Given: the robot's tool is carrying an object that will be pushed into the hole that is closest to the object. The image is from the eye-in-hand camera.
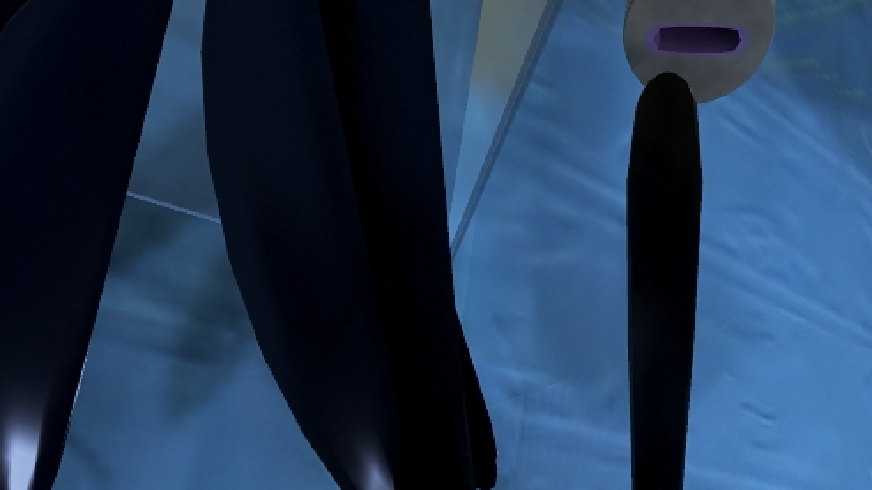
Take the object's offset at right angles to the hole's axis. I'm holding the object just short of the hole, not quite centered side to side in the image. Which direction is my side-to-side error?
Leftward.
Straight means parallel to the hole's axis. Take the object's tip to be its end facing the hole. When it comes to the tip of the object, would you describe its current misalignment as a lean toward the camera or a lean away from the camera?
Toward
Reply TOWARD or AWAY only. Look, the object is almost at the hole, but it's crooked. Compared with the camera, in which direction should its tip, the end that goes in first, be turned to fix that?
AWAY
